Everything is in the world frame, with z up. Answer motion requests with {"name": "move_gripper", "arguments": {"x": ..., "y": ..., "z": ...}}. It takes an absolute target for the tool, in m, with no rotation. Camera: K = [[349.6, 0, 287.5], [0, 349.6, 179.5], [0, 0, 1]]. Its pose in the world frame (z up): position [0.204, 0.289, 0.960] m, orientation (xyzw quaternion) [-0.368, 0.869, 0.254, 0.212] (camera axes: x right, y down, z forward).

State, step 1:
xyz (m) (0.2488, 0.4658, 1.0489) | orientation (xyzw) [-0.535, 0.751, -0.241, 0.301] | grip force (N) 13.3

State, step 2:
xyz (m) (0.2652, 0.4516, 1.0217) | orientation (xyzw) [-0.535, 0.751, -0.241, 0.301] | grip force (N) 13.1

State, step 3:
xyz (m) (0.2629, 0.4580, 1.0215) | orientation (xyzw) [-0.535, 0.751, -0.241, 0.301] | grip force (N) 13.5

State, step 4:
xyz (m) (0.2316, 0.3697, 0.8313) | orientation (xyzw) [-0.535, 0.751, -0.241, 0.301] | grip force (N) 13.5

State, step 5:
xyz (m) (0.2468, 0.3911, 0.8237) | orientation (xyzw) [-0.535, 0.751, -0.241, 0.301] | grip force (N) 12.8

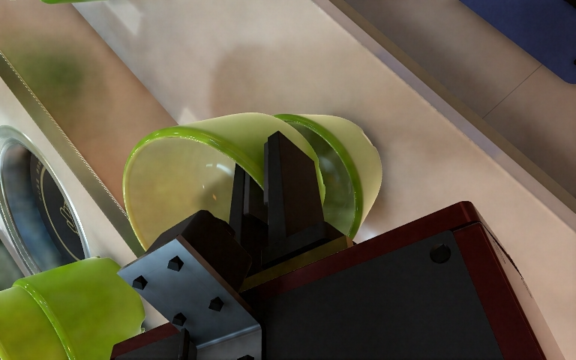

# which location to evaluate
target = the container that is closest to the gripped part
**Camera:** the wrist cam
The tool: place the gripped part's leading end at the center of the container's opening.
{"name": "move_gripper", "arguments": {"x": 0.2296, "y": 0.3952, "z": 0.8106}}

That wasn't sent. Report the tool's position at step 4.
(0.2316, 0.3697, 0.8313)
